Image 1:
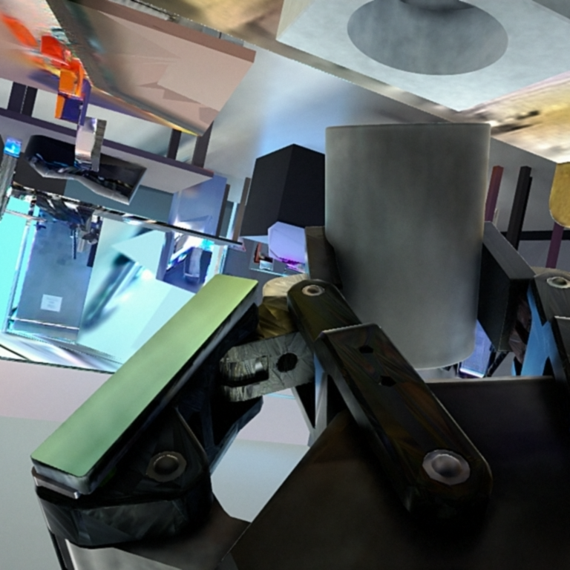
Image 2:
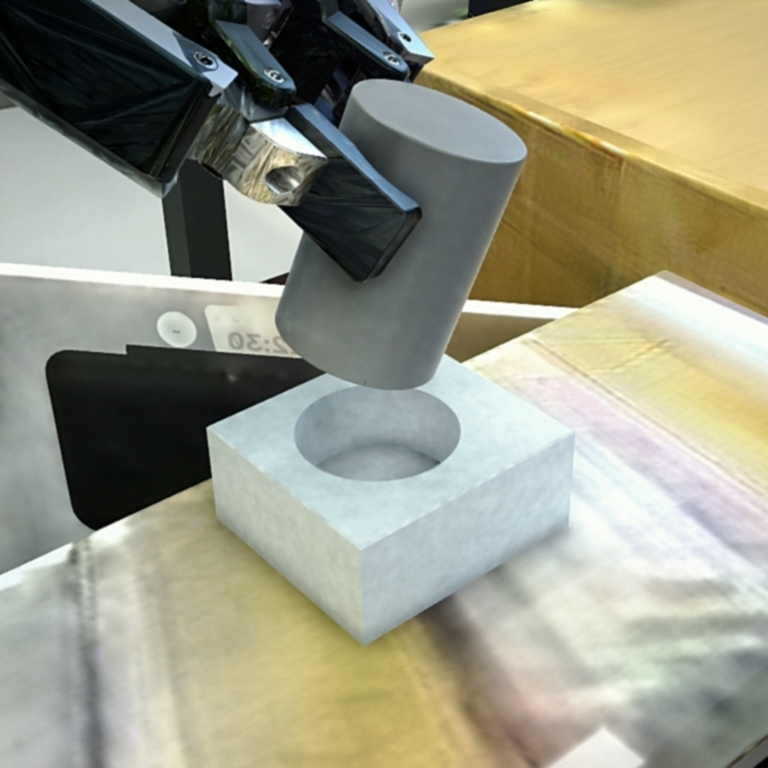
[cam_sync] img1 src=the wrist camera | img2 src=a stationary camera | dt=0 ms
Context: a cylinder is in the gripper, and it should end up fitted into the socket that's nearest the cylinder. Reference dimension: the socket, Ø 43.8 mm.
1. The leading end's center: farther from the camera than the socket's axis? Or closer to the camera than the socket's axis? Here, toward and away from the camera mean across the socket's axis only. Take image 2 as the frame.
Farther
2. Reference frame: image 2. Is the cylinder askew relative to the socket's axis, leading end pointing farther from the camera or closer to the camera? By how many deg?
Closer, 3°
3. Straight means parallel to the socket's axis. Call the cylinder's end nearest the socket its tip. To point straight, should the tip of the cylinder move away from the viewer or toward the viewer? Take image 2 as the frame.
away
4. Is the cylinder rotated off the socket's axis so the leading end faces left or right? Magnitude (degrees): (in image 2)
Left, 20°
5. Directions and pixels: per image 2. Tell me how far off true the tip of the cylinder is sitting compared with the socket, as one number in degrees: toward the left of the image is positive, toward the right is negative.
20°
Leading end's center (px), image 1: (405, 125)
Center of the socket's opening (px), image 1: (424, 39)
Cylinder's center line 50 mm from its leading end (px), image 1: (399, 304)
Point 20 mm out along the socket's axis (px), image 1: (409, 109)
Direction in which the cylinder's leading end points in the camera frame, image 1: [-0.02, -0.97, -0.25]
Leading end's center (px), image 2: (356, 342)
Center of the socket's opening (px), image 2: (377, 430)
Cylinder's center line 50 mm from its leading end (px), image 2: (424, 163)
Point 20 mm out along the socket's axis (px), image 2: (375, 365)
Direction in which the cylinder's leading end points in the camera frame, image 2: [-0.33, 0.82, 0.47]
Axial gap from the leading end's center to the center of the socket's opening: 26.2 mm
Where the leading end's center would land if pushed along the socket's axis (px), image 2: (359, 426)
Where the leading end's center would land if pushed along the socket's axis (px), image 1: (425, 30)
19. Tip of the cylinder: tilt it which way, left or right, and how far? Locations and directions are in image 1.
10° to the right
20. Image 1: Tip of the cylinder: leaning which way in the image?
Left
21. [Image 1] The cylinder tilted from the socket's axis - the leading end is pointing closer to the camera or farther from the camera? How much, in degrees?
Closer, 18°
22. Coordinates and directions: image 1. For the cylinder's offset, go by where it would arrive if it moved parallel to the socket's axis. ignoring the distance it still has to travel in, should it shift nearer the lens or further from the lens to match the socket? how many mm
further from the lens, 5.0 mm
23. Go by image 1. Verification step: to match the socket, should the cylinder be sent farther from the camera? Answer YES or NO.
YES
